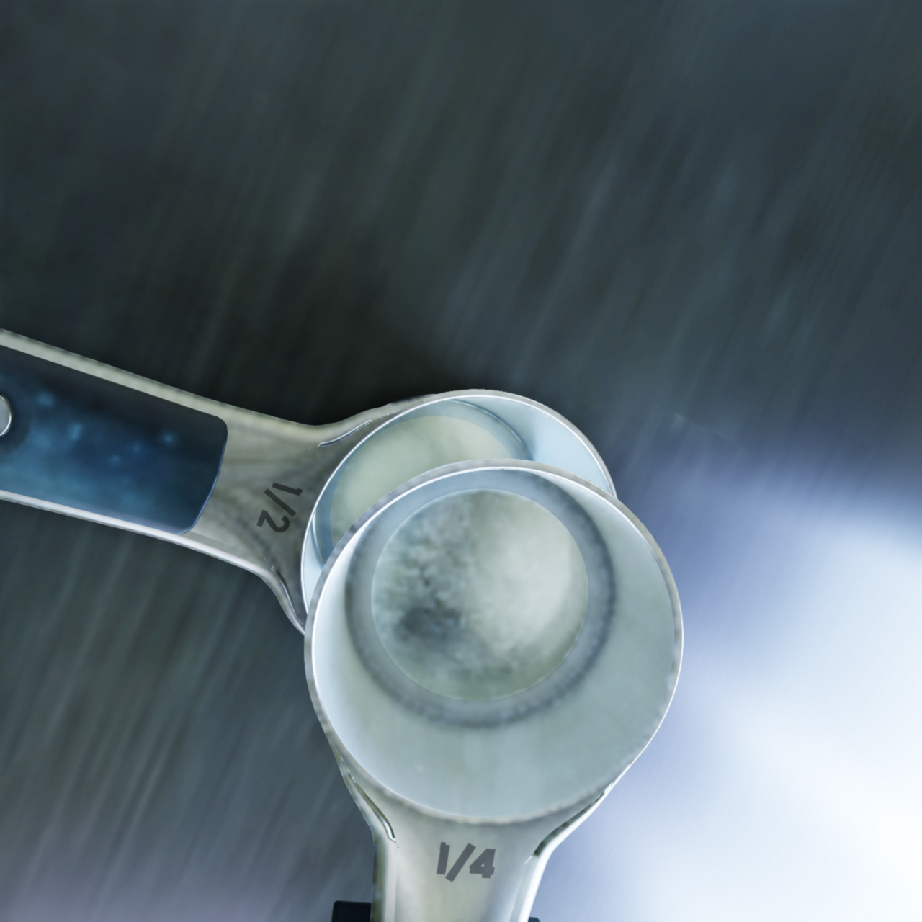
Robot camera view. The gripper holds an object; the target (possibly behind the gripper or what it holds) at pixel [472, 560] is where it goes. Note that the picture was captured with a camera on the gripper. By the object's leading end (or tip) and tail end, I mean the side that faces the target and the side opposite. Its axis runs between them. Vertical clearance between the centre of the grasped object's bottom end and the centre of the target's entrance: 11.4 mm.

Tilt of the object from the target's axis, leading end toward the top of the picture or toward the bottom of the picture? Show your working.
Leading end at [480, 595]
20 mm back along its center line: [493, 634]
If it were straight, that would be at [520, 644]
The difference has a component of 12.1 px toward the top of the picture
At about 5.59 px/mm, that's 12.1 / 5.59 = 2.2 mm
Its tail end leans asin(2.2 / 20) = 6° that way, so its leading end points toward the bottom of the picture
Final answer: Down
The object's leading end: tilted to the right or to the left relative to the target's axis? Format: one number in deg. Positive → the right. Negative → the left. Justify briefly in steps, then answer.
Leading end at [480, 595]
20 mm back along its center line: [493, 634]
If it were straight, that would be at [520, 644]
The difference has a component of 25.9 px to the left
At about 5.77 px/mm, that's 25.9 / 5.77 = 4.5 mm
Its tail end leans asin(4.5 / 20) = 13° that way, so its leading end points to the right
Final answer: 13
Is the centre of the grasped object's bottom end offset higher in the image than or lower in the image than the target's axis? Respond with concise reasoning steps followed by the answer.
Leading end at [480, 595], target at [472, 560]
Gap along the axis ≈ 11.4 mm
Pushed straight in, it lands at [463, 573]
Its miss has a component of 11.7 px toward the bottom of the picture
Scale that way ≈ 4.42 px/mm
Offset = 11.7 / 4.42 = 2.6 mm
Final answer: Lower
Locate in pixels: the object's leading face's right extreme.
[614, 588]
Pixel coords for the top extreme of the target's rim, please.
[472, 396]
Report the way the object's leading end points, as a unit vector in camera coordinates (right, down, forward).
[-0.07, -0.10, 0.99]
